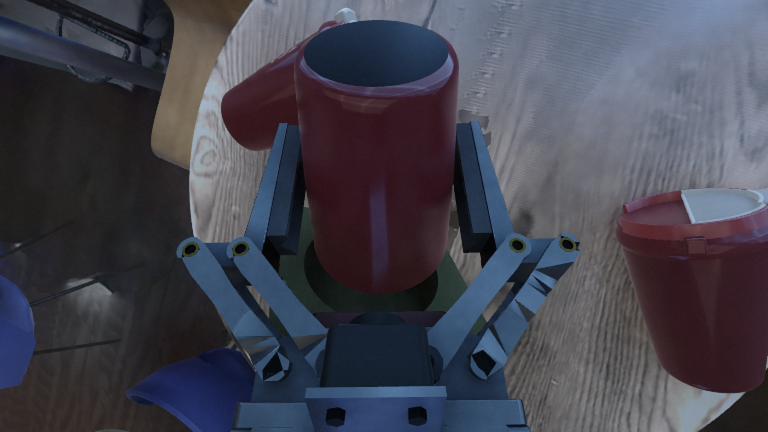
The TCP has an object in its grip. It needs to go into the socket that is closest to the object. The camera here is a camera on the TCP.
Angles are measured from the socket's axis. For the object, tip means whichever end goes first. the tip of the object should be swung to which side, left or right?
left

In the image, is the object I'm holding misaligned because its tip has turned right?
Yes

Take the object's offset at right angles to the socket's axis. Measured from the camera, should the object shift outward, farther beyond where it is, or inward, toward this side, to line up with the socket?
Inward

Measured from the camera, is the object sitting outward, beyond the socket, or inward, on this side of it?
Outward

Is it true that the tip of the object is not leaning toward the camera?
Yes

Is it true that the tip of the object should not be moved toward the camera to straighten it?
No

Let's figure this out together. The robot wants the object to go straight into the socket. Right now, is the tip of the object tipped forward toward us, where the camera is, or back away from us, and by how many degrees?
Back away from us, 16 degrees.
